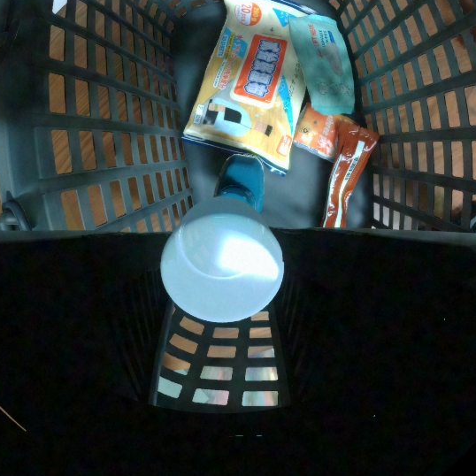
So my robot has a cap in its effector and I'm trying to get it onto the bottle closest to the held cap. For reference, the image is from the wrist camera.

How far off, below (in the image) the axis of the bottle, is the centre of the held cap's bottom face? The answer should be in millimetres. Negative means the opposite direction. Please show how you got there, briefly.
Leading end at [222, 240], bottle at [230, 214]
Gap along the axis ≈ 61.5 mm
Pushed straight on, it lands at [239, 205]
Its miss has a component of 8.5 px toward the top of the picture
Scale that way ≈ 1.6 px/mm
Offset = 8.5 / 1.6 = 5.3 mm
Answer: -5.3
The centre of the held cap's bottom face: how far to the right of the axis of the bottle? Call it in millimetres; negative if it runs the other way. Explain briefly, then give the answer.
Leading end at [222, 240], bottle at [230, 214]
Gap along the axis ≈ 61.5 mm
Pushed straight on, it lands at [239, 205]
Its miss has a component of 8.9 px to the right
Scale that way ≈ 1.64 px/mm
Offset = 8.9 / 1.64 = 5.4 mm
Answer: 5.4
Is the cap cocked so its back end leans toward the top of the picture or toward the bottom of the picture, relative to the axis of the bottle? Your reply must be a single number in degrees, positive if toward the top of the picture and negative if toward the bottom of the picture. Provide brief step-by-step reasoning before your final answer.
Leading end at [222, 240]
20 mm back along its center line: [222, 264]
If it were straight, that would be at [211, 264]
The difference has a component of 0.7 px toward the top of the picture
At about 3.12 px/mm, that's 0.7 / 3.12 = 0.2 mm
Its back end leans asin(0.2 / 20) = 1° that way, so its leading end points toward the bottom of the picture
Answer: 1
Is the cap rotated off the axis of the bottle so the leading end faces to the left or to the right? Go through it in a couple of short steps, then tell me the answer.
Leading end at [222, 240]
20 mm back along its center line: [222, 264]
If it were straight, that would be at [211, 264]
The difference has a component of 11.1 px to the right
At about 3.45 px/mm, that's 11.1 / 3.45 = 3.2 mm
Its back end leans asin(3.2 / 20) = 9° that way, so its leading end points to the left
Answer: Left
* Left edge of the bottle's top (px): [209, 213]
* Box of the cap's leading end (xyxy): [177, 196, 267, 280]
